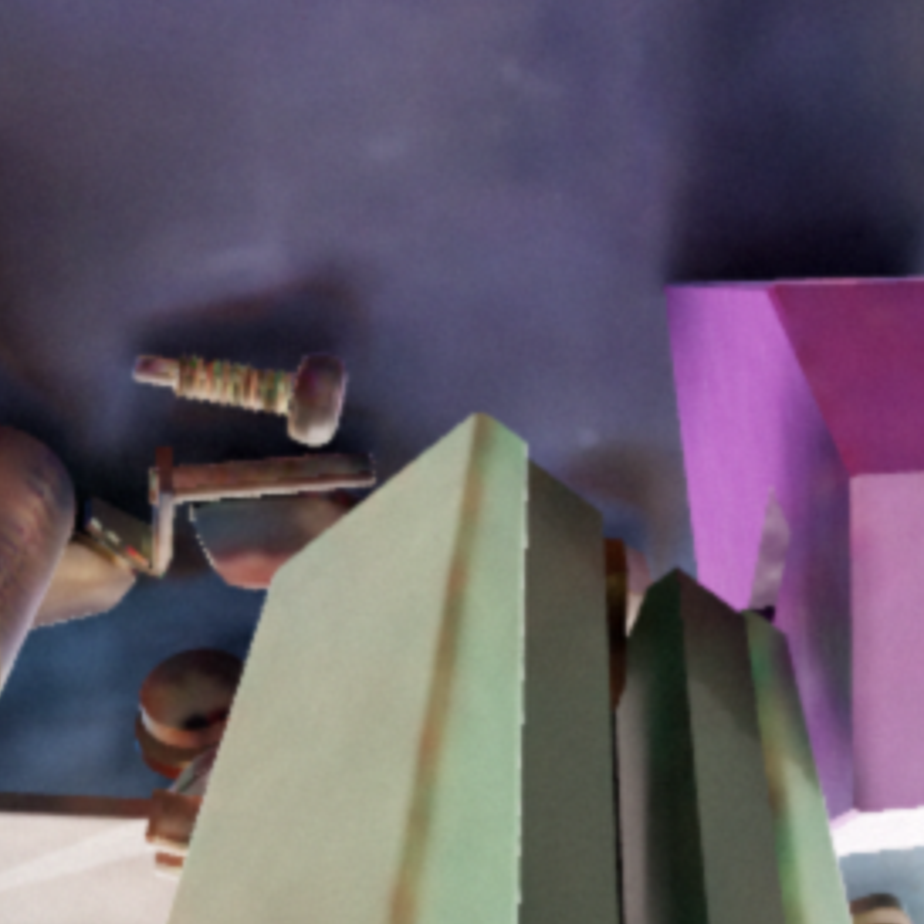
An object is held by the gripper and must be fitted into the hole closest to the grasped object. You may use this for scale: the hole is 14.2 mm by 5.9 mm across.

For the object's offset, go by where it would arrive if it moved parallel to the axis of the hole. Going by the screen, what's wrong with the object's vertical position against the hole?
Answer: It's low
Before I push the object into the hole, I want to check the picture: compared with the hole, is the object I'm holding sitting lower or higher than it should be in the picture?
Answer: lower
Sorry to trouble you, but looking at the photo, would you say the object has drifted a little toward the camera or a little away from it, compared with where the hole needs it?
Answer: toward
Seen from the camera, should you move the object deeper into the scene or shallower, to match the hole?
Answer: Deeper
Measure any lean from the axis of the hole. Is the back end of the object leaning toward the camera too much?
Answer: No
